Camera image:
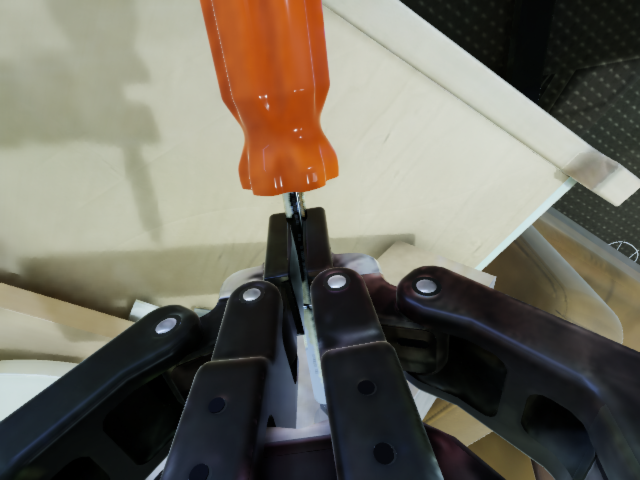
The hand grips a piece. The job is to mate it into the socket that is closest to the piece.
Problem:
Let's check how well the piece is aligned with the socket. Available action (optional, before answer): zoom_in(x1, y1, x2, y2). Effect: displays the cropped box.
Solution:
zoom_in(300, 370, 400, 470)
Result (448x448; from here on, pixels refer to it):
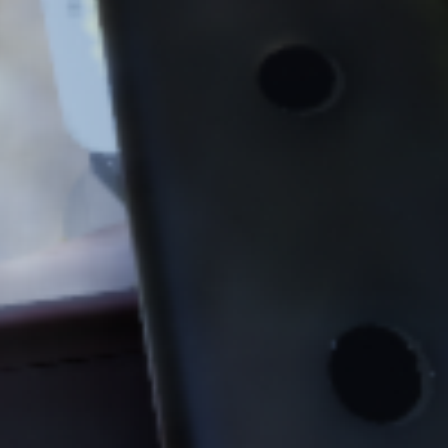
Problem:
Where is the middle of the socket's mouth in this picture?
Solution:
(132, 216)
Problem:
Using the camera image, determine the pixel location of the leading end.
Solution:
(130, 204)
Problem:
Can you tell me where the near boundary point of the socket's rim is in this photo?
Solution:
(145, 288)
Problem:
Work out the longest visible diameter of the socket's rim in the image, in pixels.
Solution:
143
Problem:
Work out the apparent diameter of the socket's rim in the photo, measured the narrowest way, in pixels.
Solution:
137
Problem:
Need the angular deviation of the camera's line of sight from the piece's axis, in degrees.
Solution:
38
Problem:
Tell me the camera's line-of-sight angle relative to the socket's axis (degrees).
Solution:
27
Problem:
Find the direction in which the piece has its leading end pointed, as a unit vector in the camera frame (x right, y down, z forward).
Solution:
[0.12, 0.89, 0.43]
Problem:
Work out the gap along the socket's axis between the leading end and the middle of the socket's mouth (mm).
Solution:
4.2
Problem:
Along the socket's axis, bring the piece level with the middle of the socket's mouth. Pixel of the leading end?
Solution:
(133, 227)
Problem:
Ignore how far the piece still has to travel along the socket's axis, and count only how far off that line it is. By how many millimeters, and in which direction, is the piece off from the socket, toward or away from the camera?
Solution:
1.0 mm toward the camera
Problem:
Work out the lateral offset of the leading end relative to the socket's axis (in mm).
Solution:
1.0
